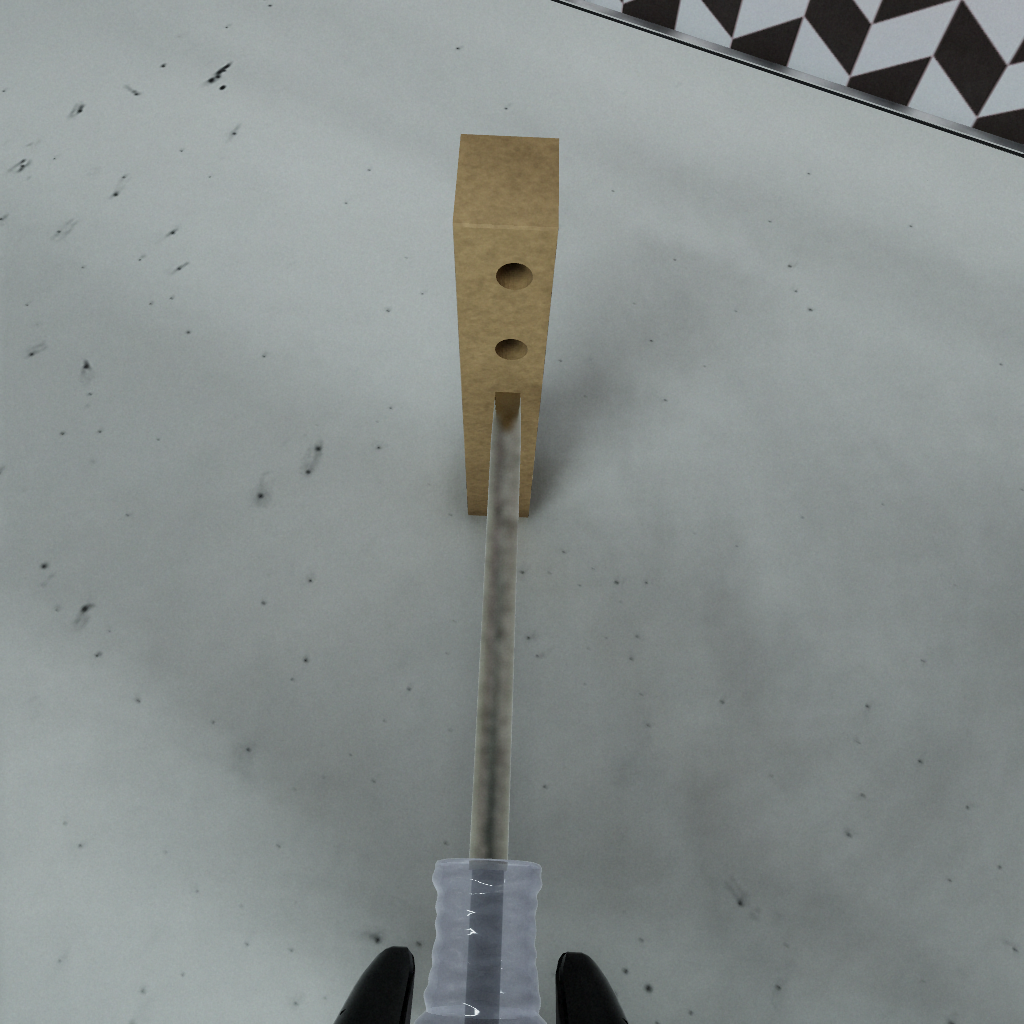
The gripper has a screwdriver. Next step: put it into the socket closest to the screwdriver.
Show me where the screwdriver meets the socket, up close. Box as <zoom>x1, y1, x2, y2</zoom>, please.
<zoom>320, 230, 730, 640</zoom>
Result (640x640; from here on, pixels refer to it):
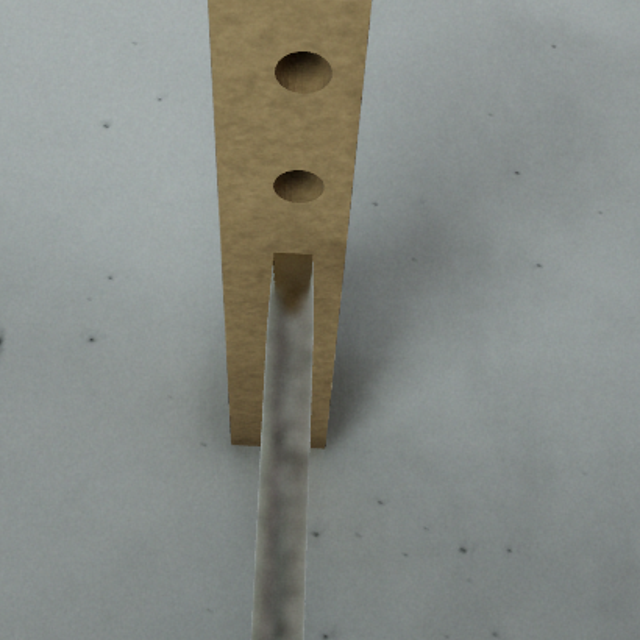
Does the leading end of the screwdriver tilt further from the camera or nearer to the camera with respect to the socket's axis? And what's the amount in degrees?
0°
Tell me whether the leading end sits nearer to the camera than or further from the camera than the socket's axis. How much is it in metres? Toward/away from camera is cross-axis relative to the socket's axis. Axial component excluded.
Nearer, 0.0046 m
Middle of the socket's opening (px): (298, 186)
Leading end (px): (293, 255)
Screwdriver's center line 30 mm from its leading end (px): (282, 511)
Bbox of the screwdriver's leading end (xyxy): [273, 250, 313, 259]
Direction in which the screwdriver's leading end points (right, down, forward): [0.03, -0.89, 0.46]
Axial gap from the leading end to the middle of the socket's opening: 0.0130 m
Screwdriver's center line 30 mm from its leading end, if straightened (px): (282, 513)
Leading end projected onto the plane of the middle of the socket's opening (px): (297, 159)
